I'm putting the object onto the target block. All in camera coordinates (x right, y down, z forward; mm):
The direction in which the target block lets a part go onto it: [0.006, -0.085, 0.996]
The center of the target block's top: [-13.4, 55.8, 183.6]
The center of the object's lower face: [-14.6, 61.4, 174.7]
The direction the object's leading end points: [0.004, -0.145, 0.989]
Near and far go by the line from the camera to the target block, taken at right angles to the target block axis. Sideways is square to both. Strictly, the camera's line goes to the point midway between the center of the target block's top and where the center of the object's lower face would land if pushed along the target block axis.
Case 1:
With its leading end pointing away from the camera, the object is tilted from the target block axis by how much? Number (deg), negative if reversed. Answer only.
-3
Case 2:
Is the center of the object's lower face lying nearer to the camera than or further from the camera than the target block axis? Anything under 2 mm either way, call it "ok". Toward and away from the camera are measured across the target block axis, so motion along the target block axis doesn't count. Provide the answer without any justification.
further
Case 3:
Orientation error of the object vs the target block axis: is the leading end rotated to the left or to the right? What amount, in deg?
1° left
